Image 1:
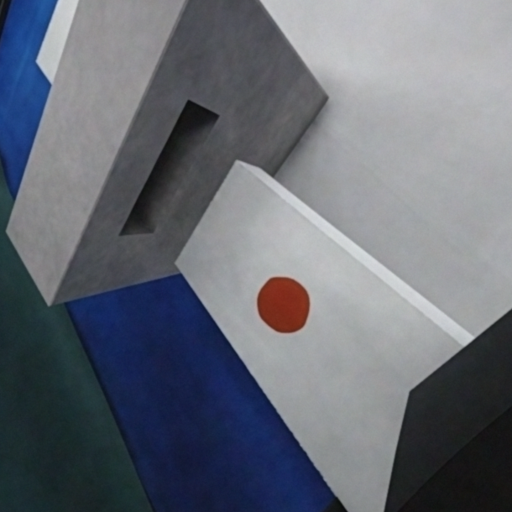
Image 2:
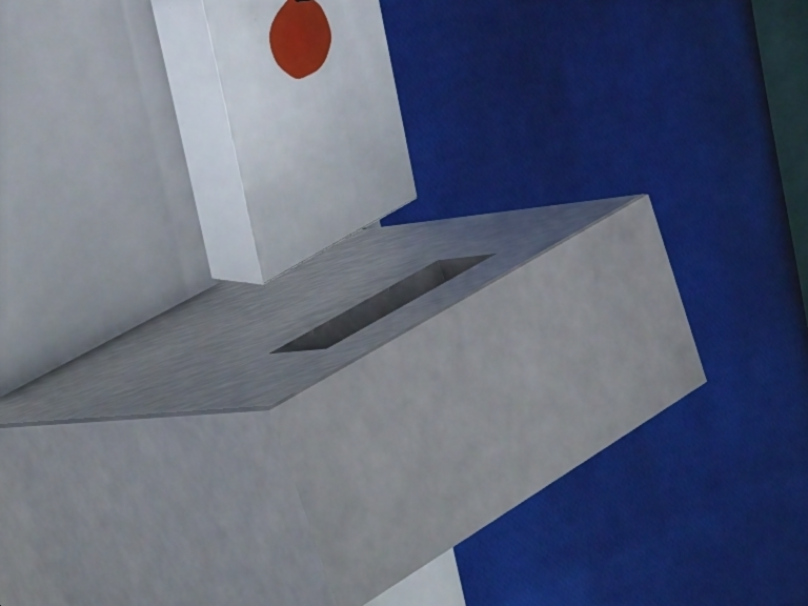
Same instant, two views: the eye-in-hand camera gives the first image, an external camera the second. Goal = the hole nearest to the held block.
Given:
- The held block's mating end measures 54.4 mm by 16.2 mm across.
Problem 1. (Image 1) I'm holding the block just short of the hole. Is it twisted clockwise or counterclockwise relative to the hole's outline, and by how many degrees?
Counterclockwise, 2 degrees.

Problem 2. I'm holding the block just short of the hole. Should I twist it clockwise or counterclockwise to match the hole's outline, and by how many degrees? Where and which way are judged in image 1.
Clockwise, 2 degrees.

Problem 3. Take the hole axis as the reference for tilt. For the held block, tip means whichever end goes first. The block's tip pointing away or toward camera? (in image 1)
away

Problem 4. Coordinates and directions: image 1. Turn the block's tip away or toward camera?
toward

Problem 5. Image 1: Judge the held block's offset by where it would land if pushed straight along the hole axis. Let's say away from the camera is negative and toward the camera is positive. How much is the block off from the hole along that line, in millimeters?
-26 mm
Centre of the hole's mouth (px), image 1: (167, 177)
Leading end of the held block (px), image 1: (215, 217)
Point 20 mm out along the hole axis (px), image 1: (201, 208)
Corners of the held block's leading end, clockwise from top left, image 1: (236, 159), (259, 167), (199, 262), (174, 263)
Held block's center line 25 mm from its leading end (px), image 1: (250, 255)
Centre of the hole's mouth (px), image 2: (384, 302)
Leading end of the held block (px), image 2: (316, 237)
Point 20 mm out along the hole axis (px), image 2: (356, 219)
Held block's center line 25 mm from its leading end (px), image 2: (295, 135)
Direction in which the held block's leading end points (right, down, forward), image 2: [0.18, 0.92, 0.34]
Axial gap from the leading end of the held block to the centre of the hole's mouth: 15 mm
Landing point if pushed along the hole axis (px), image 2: (336, 296)
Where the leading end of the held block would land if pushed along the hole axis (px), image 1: (194, 198)
